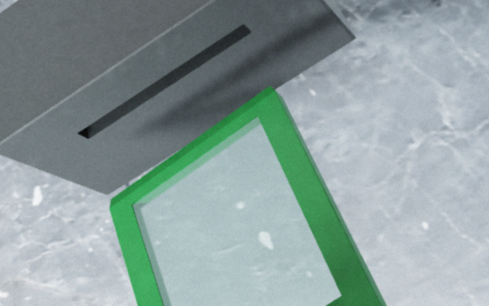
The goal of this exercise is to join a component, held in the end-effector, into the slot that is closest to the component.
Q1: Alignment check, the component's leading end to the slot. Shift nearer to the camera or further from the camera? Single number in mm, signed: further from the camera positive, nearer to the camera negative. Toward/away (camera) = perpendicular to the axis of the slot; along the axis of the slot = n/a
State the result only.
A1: 0

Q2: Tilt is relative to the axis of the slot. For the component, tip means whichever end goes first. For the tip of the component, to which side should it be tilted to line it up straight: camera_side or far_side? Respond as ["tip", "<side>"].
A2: ["tip", "camera_side"]

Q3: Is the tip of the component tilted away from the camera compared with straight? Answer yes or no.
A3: yes

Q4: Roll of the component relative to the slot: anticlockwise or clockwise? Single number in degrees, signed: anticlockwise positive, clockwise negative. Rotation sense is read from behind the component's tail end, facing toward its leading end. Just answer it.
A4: 2

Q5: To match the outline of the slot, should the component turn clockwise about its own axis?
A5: Yes
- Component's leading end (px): [190, 145]
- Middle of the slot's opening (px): [163, 83]
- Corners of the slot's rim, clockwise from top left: [76, 133], [243, 24], [252, 32], [88, 139]
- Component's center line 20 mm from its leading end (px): [215, 208]
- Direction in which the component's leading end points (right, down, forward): [-0.35, -0.72, 0.60]
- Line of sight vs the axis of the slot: 57°
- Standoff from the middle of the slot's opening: 20 mm
